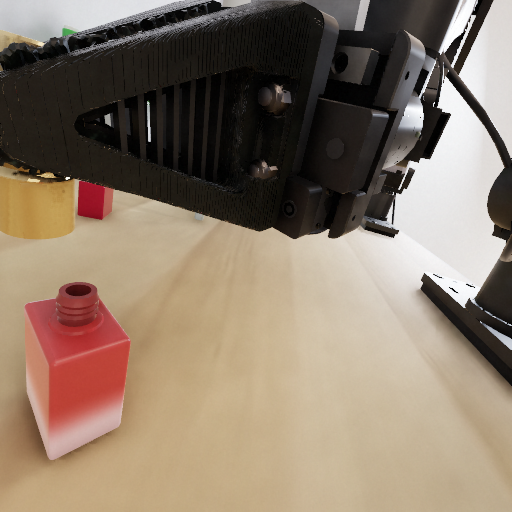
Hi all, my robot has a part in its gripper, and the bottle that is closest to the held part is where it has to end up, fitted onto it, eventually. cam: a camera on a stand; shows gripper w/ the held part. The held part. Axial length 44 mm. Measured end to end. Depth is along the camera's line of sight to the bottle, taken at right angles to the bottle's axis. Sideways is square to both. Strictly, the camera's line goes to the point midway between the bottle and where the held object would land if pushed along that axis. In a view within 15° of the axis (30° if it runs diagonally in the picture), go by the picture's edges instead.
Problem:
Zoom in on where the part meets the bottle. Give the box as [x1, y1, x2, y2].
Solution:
[0, 130, 200, 330]
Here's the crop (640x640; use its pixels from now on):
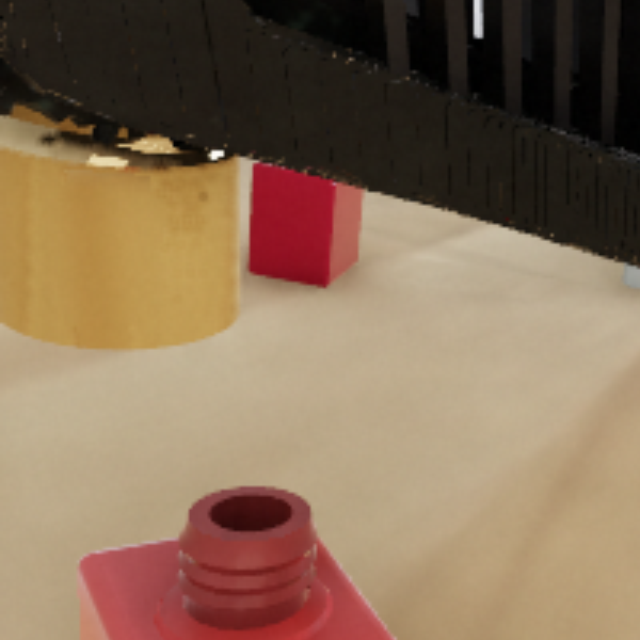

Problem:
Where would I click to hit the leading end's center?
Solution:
(124, 304)

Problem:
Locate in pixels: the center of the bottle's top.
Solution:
(252, 512)

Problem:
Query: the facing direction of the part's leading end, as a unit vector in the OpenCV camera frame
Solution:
[-0.26, 0.87, 0.43]

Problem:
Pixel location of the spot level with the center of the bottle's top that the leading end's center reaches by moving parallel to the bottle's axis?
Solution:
(125, 484)

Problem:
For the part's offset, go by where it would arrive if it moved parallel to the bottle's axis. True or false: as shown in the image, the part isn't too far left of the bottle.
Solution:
False

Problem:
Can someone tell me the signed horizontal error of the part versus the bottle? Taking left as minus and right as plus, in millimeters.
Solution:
-9.9 mm

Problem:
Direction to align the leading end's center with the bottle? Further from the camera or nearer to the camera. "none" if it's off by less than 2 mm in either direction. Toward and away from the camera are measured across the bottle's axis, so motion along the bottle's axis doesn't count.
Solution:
nearer

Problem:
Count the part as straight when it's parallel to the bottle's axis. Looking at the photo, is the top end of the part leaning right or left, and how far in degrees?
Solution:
Left, 2.3°

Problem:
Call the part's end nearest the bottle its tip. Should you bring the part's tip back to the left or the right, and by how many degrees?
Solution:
The left, 2.3°

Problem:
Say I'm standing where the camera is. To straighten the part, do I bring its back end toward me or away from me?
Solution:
Away

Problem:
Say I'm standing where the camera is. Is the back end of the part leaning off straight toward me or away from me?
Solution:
Toward
